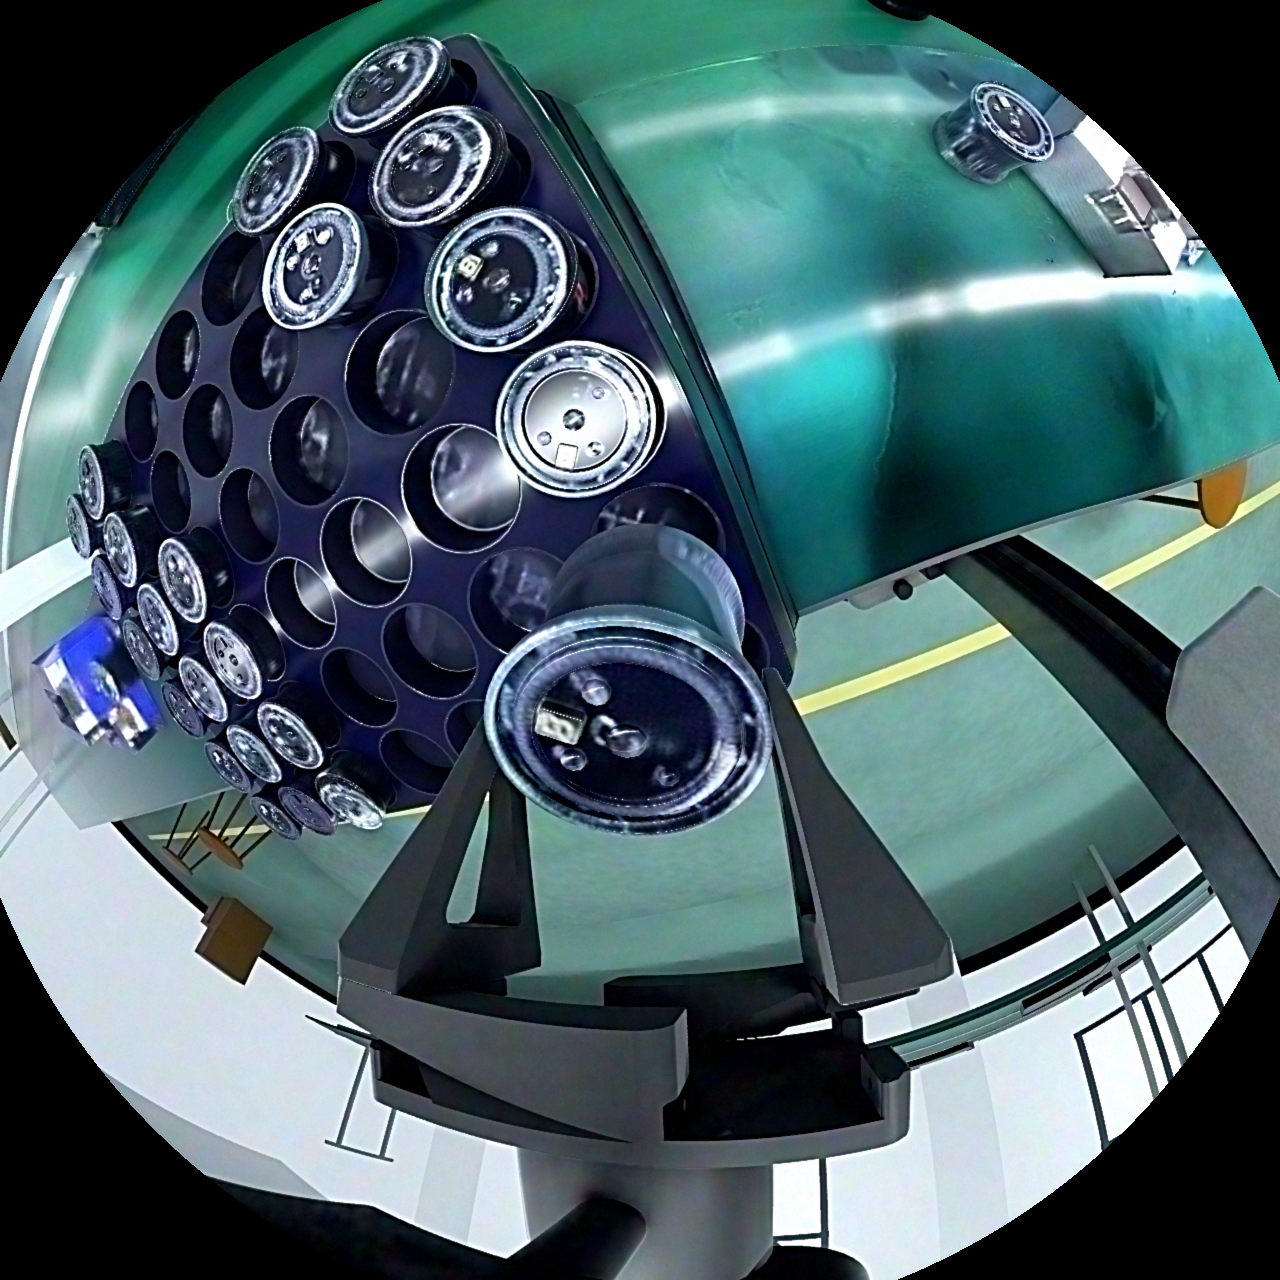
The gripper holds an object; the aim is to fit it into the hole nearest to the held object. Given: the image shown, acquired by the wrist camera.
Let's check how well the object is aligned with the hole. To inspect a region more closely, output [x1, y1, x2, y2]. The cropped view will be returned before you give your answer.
[390, 400, 820, 830]
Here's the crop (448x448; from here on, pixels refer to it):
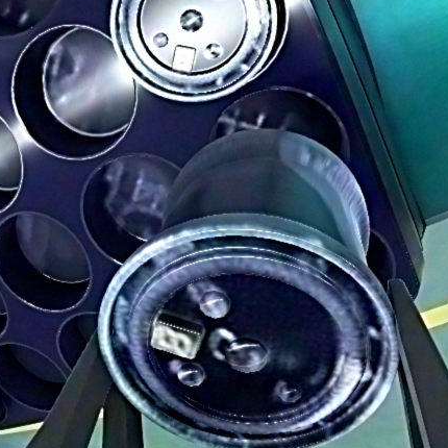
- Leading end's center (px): (266, 223)
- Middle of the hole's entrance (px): (276, 157)
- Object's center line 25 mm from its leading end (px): (261, 259)
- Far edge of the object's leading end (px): (257, 303)
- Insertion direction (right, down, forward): [0.07, -0.50, 0.86]
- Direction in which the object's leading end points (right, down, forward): [0.08, -0.50, 0.86]
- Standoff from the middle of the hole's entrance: 87.1 mm
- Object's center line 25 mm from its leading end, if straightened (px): (262, 260)
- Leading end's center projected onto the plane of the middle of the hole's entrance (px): (275, 147)

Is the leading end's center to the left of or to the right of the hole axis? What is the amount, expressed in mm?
0.6 mm left

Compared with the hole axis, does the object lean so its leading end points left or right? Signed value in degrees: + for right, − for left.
0.8

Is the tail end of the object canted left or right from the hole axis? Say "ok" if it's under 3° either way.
ok

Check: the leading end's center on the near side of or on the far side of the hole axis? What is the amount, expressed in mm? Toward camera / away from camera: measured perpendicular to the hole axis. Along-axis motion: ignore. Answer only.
5.4 mm to the near side

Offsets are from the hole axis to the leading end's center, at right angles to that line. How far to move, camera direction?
5.4 mm away from the camera.
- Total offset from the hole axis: 5.5 mm
